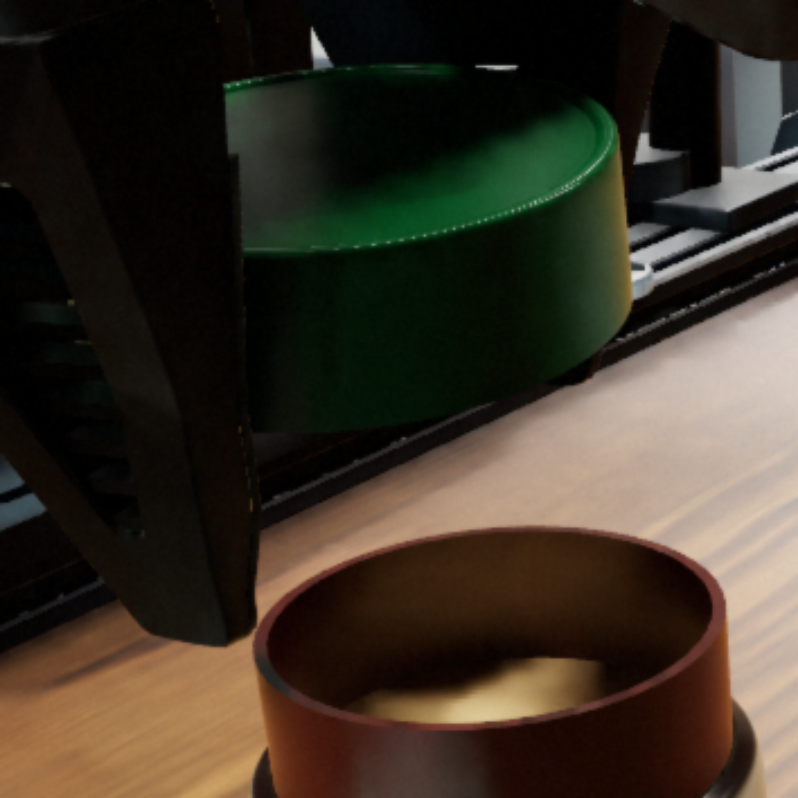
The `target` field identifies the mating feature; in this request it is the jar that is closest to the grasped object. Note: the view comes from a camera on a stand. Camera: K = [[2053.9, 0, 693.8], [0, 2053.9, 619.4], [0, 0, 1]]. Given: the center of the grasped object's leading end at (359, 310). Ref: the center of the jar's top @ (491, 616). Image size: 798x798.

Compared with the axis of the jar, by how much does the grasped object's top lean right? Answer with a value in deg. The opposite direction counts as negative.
-1

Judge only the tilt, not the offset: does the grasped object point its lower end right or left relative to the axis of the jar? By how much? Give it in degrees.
1 deg right

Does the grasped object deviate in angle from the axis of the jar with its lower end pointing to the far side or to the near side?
Far side
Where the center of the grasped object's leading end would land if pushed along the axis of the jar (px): (392, 586)
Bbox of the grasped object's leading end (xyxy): [80, 210, 631, 435]
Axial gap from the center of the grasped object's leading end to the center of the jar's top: 37 mm

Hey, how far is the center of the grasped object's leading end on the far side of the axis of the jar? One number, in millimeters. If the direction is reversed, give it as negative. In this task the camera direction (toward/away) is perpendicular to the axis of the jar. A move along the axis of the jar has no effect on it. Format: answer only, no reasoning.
13

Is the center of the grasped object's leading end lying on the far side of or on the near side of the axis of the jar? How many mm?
13 mm to the far side

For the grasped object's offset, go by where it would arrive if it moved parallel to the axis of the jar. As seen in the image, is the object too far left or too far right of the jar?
Too far left

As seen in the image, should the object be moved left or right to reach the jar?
Right
